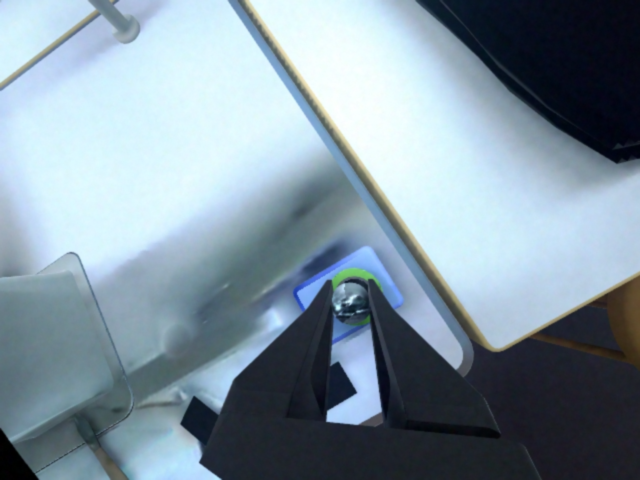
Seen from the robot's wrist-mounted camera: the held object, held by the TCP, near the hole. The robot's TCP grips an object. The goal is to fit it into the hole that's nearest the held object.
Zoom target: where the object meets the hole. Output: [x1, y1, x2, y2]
[300, 250, 400, 350]
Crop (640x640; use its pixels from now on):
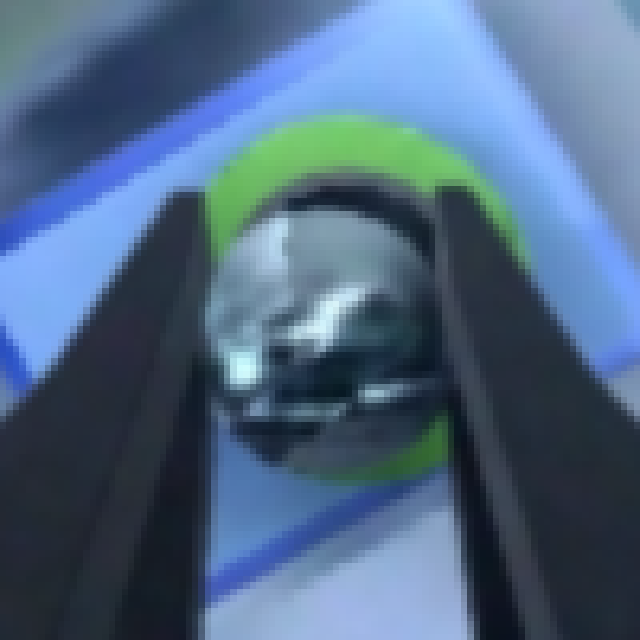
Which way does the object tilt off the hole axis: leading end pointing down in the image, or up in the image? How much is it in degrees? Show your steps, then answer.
Leading end at (323, 312)
10 mm back along its center line: (323, 370)
If it were straight, that would be at (325, 333)
The difference has a component of 39.1 px down in the image
At about 11.4 px/mm, that's 39.1 / 11.4 = 3.4 mm
Its rear end leans asin(3.4 / 10) = 20° that way, so its leading end points up in the image
Answer: Up, 20 deg
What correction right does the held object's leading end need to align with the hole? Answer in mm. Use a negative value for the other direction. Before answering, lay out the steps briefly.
Leading end at (323, 312), hole at (351, 299)
Gap along the axis ≈ 10.6 mm
Pushed straight in, it lands at (322, 294)
Its miss has a component of 28.5 px left
Scale that way ≈ 9.64 px/mm
Offset = 28.5 / 9.64 = 3.0 mm
Answer: +3.0
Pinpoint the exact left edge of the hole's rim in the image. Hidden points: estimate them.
(238, 297)
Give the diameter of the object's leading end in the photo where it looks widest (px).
240 px
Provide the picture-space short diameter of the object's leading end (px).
210 px
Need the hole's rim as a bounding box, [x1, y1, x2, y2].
[238, 185, 467, 416]
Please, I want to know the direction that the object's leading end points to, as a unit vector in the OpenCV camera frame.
[0.14, -0.25, 0.96]
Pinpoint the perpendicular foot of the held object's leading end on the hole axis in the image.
(354, 318)
